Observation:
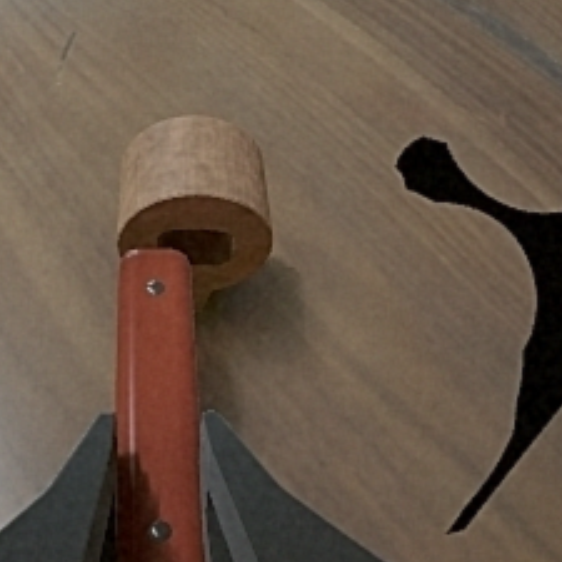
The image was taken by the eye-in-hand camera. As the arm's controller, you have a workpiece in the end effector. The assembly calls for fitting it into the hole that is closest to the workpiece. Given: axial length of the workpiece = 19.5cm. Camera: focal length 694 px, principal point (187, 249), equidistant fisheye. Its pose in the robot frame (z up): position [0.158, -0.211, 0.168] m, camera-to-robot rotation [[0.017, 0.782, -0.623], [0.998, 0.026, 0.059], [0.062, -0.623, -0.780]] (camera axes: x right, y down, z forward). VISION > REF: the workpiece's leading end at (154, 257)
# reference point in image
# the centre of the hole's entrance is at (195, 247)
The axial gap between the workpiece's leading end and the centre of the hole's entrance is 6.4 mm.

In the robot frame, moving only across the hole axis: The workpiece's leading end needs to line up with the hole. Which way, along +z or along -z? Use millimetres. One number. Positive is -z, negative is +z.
3.9
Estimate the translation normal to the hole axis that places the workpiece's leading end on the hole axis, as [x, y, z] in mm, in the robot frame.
[0.0, 10.3, -3.9]
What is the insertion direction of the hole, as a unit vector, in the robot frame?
[-1.00, 0.00, 0.00]
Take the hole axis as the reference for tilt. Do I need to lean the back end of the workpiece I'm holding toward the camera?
No.
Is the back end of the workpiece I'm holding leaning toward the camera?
Yes.
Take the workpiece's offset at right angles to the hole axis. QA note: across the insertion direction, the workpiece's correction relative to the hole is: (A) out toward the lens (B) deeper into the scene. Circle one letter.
B
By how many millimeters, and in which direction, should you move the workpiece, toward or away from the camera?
4.5 mm away from the camera
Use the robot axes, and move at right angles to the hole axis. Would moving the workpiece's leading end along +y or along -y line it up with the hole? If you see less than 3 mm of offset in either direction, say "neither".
+y
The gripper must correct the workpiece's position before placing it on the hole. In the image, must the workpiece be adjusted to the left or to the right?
To the right
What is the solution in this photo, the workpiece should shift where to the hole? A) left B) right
B
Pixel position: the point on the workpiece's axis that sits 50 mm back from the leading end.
(157, 445)
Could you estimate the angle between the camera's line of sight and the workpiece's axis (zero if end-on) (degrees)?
49°
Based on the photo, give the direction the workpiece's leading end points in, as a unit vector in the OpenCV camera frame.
[-0.04, -0.75, 0.67]
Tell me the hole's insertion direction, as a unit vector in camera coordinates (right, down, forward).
[-0.02, -0.78, 0.62]
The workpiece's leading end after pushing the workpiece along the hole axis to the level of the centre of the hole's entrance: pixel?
(154, 236)
